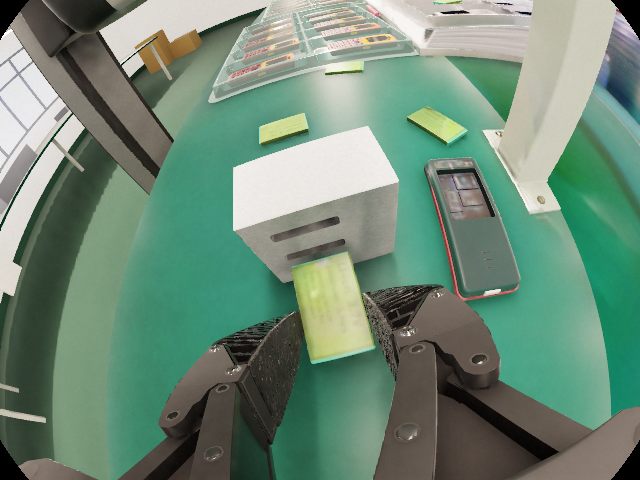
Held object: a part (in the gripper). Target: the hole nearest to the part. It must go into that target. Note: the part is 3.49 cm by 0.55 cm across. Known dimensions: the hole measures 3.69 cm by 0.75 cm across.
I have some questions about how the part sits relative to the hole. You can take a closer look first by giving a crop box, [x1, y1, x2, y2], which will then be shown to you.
[230, 210, 410, 390]
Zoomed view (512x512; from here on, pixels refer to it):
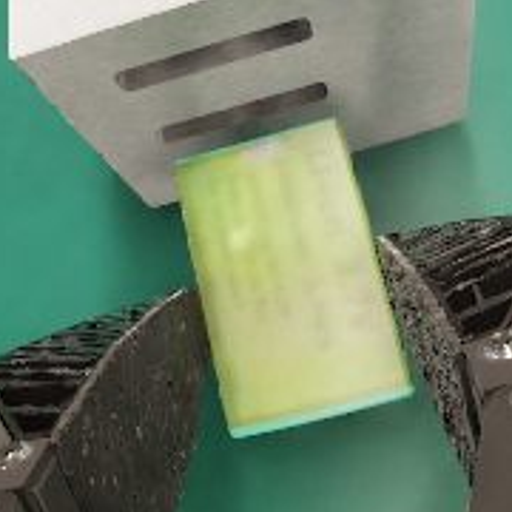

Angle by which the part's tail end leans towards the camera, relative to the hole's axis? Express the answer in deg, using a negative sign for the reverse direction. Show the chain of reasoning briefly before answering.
If it were straight, the part would be seen about 63° from end-on
It's seen about 69° from end-on
Its tail end leans 69 - 63 = 6° further from the camera, so its leading end points nearer to the camera
So: -6

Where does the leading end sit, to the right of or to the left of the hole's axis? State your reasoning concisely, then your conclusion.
Leading end at (256, 142), hole at (241, 113)
Gap along the axis ≈ 7.3 mm
Pushed straight in, it lands at (249, 111)
Its miss has a component of 8.1 px to the right
Scale that way ≈ 4.83 px/mm
Offset = 8.1 / 4.83 = 1.7 mm
So: Right

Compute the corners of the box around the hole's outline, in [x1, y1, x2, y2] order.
[151, 80, 329, 144]

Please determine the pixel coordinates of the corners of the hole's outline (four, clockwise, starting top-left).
(151, 130), (325, 80), (329, 97), (163, 144)

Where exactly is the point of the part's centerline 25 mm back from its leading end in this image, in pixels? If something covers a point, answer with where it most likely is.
(284, 260)

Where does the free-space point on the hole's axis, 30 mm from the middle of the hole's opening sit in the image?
(272, 248)

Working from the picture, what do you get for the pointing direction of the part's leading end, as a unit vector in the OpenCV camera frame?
[-0.22, -0.88, 0.43]

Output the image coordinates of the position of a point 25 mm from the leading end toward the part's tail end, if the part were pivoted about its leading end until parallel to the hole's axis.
(283, 257)
